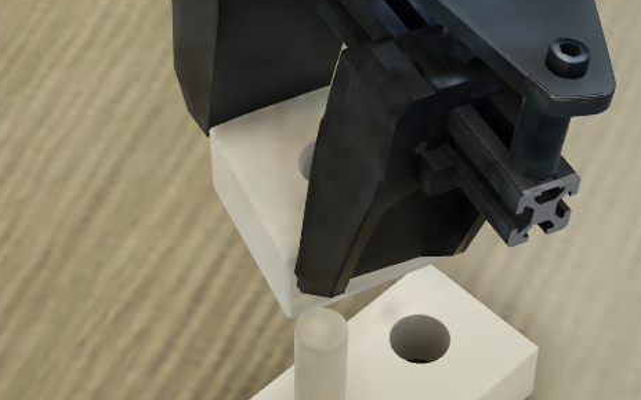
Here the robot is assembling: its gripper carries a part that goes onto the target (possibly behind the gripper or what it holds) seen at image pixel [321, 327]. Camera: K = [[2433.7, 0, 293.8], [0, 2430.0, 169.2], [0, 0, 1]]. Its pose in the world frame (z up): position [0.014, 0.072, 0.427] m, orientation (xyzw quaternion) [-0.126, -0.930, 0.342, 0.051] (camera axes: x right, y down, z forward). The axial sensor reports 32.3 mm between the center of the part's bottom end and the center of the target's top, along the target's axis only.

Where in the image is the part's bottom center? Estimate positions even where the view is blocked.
(333,221)

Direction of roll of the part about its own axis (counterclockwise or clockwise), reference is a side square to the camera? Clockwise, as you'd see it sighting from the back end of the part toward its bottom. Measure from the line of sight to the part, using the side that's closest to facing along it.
counterclockwise

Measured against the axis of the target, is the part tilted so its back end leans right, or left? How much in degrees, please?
left, 2 degrees

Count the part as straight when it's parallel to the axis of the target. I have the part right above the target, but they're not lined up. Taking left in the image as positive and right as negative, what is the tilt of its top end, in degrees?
2°

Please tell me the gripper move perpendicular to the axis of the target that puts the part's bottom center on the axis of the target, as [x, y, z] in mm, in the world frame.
[0.4, -3.1, 0.0]

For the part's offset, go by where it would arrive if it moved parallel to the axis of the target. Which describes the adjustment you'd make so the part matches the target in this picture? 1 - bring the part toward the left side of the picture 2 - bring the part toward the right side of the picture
1

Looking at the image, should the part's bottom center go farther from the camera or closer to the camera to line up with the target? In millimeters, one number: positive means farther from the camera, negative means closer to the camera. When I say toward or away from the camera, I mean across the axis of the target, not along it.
3

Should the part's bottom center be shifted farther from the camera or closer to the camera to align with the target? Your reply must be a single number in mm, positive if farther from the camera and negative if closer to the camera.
3

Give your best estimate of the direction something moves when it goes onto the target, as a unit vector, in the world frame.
[0.00, 0.00, -1.00]

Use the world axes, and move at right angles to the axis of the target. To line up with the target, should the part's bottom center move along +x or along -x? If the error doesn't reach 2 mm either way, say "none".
none

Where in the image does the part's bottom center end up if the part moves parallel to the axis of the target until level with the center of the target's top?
(329,341)

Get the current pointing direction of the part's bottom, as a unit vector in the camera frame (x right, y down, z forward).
[0.03, 0.64, 0.77]

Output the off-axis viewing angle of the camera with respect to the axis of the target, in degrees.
37 degrees
